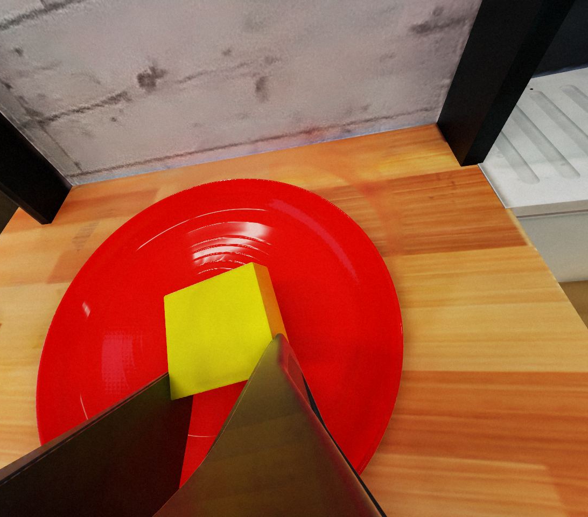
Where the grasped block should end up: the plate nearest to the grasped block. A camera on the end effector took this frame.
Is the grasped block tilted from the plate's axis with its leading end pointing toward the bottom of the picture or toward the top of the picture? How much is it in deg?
up, 7°
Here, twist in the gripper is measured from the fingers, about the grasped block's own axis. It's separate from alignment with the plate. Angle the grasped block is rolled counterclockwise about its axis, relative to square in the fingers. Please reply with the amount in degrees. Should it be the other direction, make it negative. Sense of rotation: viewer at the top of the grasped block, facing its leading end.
-1
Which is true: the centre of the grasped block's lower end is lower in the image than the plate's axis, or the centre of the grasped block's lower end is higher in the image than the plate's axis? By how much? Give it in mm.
lower, 11.9 mm
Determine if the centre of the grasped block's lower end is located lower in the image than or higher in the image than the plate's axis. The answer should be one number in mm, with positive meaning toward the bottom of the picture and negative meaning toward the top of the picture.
11.9
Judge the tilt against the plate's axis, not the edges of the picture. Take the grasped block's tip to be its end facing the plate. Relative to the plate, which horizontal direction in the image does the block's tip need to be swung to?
Left
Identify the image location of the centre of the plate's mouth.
(200, 303)
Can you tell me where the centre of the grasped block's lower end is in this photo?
(237, 319)
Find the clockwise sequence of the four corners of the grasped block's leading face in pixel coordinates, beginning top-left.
(194, 294), (267, 266), (291, 351), (204, 376)
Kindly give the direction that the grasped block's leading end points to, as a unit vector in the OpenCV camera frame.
[0.38, 0.40, 0.84]
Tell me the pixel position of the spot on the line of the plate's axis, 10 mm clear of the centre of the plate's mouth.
(193, 295)
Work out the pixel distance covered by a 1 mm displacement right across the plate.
1.8
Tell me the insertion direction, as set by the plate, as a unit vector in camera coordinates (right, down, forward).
[0.24, 0.53, 0.81]
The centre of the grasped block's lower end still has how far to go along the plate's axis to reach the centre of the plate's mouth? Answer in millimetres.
5.3 mm
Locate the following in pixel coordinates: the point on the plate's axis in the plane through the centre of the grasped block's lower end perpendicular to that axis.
(196, 299)
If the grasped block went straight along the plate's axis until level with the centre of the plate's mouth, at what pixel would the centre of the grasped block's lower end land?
(240, 323)
